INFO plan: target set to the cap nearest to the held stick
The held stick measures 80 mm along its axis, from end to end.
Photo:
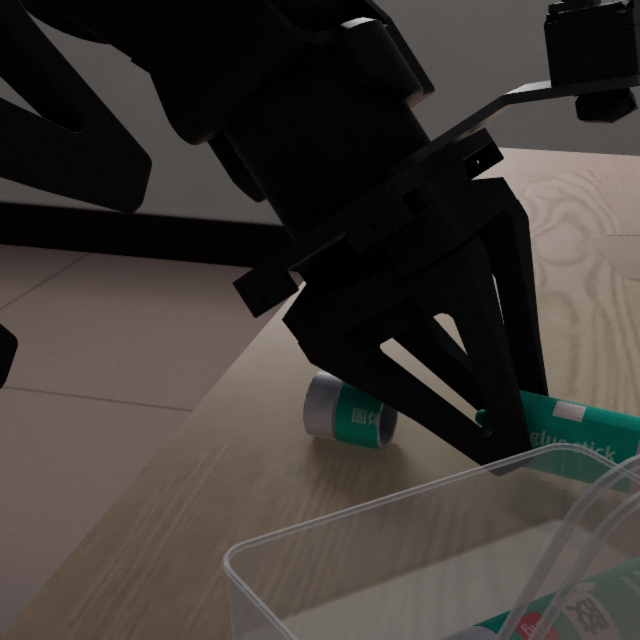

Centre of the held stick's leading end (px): x=475, y=416
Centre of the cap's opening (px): x=388, y=416
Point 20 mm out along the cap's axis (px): x=442, y=426
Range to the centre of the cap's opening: 38.2 cm
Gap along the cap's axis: 31.8 mm
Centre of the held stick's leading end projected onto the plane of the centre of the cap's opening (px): x=387, y=400
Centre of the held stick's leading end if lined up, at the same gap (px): x=475, y=432

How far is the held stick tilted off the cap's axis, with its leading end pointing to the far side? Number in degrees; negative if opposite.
0

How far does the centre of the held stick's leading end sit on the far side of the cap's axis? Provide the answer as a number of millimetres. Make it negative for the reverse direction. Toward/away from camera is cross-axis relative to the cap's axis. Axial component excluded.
-4.9

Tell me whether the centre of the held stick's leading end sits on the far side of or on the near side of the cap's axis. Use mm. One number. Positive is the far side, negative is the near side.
-4.9

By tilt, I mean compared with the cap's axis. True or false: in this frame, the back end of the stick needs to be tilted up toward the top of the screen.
True
